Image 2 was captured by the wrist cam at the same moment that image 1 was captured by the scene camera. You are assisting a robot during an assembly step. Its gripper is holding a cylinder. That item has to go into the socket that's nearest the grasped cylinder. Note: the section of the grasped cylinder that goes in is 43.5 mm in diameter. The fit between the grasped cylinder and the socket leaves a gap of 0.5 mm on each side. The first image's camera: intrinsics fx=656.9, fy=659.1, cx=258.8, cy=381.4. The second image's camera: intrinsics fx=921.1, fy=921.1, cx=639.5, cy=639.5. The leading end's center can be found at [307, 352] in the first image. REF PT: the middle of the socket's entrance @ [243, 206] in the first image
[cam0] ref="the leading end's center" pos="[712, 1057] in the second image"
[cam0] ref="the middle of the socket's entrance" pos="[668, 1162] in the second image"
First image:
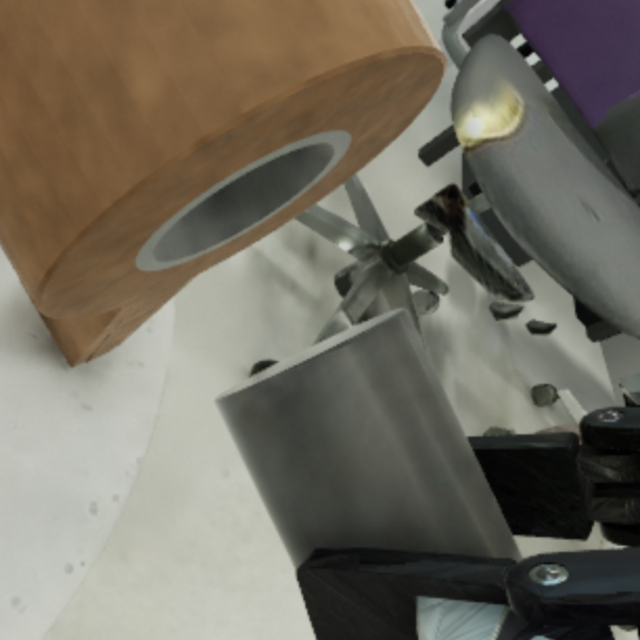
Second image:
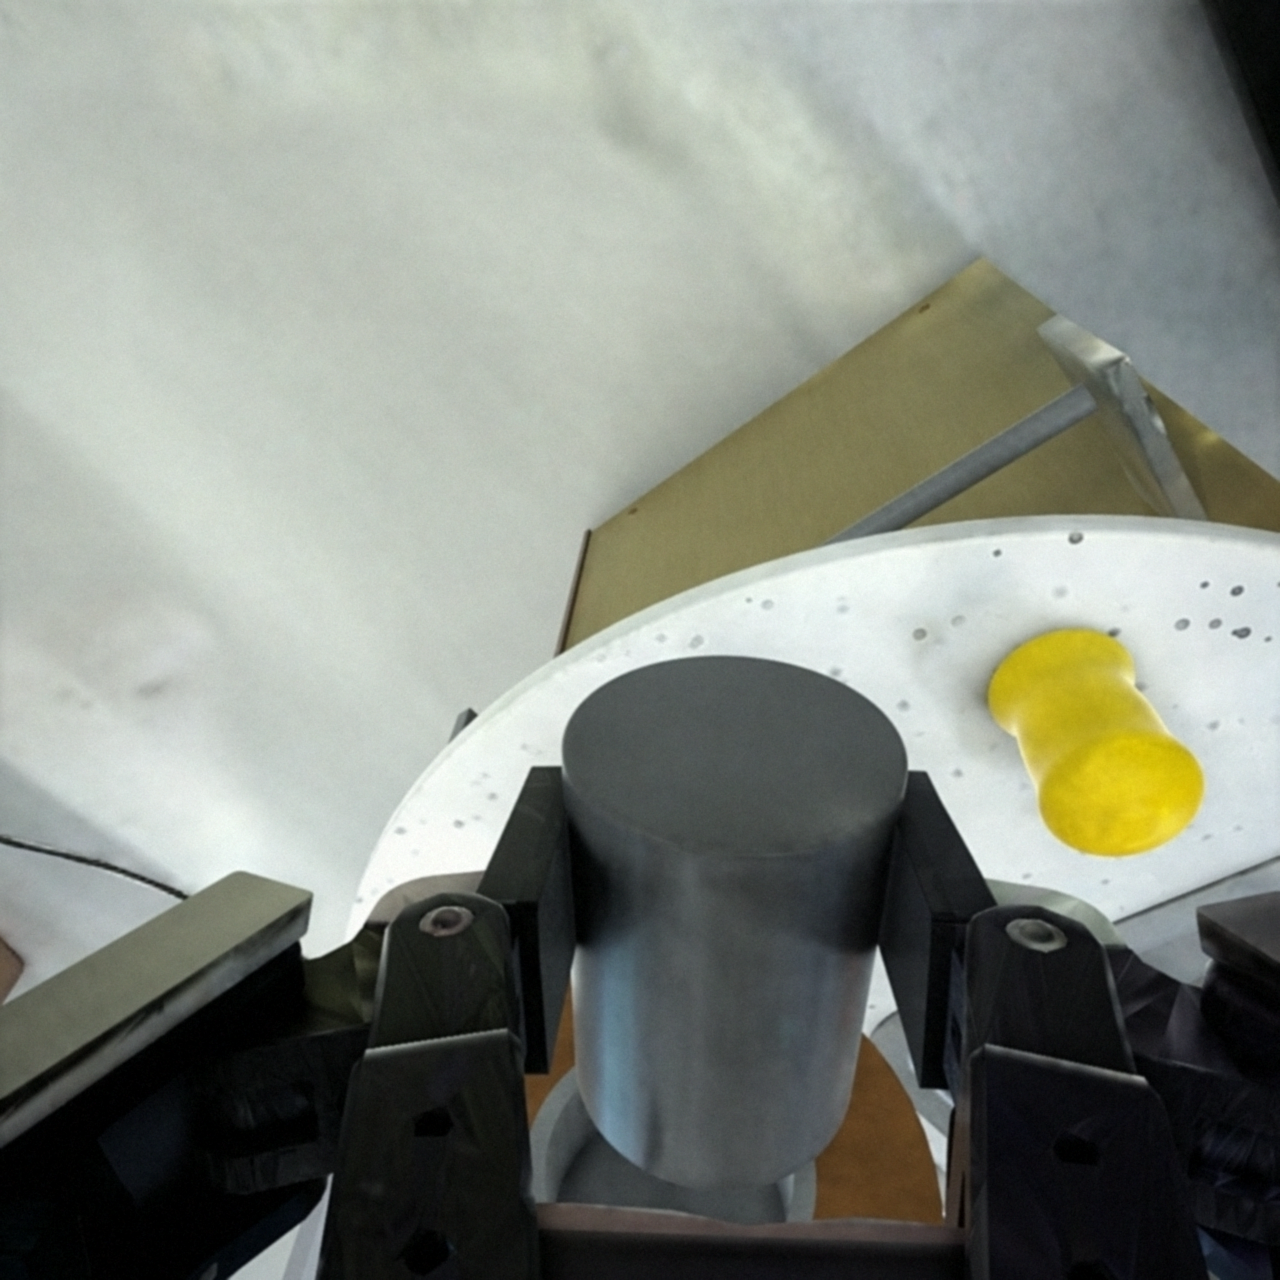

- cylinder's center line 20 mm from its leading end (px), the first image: [349, 440]
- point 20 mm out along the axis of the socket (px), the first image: [290, 288]
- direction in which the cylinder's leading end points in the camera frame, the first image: [-0.44, -0.90, -0.06]
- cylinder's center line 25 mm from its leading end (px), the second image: [718, 943]
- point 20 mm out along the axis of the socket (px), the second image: [667, 1099]
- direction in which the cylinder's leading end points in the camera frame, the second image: [0.00, 0.88, 0.48]
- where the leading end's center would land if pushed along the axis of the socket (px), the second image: [708, 1167]
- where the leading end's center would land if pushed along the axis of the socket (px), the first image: [225, 210]
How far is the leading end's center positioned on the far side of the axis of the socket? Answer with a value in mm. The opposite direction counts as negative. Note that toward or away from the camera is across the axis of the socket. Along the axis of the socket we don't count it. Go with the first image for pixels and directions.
-6.2
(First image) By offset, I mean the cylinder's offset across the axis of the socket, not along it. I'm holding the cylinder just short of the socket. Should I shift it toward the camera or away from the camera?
I should shift it away from the camera.
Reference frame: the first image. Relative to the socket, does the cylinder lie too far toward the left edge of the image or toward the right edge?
It lies too far toward the left edge.
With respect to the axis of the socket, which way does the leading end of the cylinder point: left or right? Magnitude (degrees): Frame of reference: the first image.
5° right
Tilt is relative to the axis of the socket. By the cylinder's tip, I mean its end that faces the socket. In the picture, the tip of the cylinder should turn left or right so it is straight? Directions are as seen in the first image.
left
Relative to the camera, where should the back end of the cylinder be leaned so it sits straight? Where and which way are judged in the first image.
Toward the camera
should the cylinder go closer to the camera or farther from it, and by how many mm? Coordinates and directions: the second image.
farther from the camera, 0.7 mm
